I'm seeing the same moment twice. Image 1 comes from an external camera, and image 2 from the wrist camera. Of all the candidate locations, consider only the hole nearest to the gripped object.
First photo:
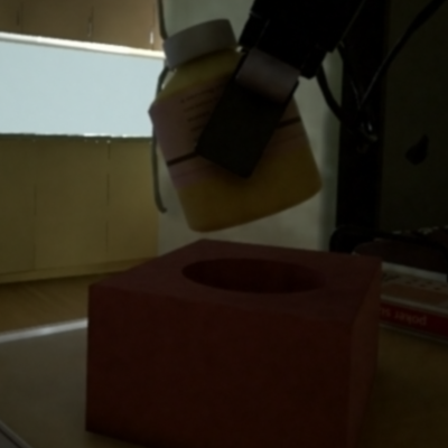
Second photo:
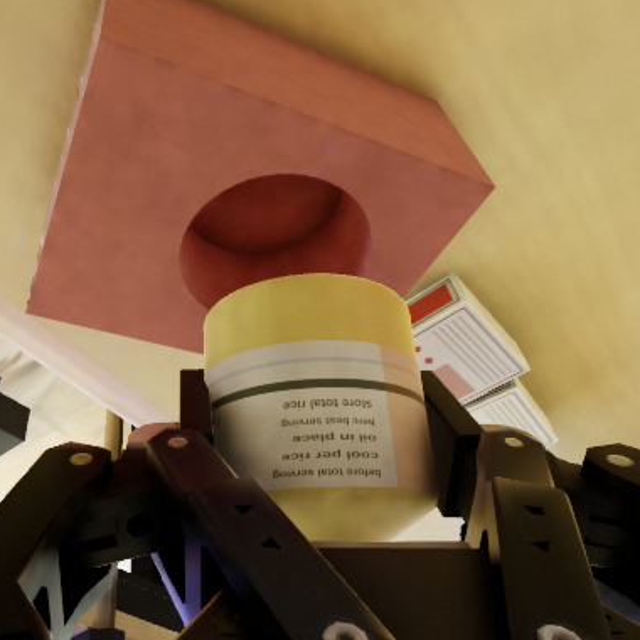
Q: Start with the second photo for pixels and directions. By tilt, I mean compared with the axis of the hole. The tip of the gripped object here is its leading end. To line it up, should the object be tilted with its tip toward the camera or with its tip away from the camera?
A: Tilt it 19° with its tip away from the camera.

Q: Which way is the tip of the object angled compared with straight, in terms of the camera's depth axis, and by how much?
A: Toward the camera, 19°

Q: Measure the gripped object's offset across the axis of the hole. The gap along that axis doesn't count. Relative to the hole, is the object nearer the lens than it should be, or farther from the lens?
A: Farther

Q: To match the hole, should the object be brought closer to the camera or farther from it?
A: Closer

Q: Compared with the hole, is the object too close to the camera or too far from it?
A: Too far

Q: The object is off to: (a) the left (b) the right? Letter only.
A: b

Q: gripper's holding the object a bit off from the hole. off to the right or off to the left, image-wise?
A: to the right

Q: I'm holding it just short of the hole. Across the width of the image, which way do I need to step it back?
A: To the left.

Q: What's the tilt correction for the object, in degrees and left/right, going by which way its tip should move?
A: 8° left
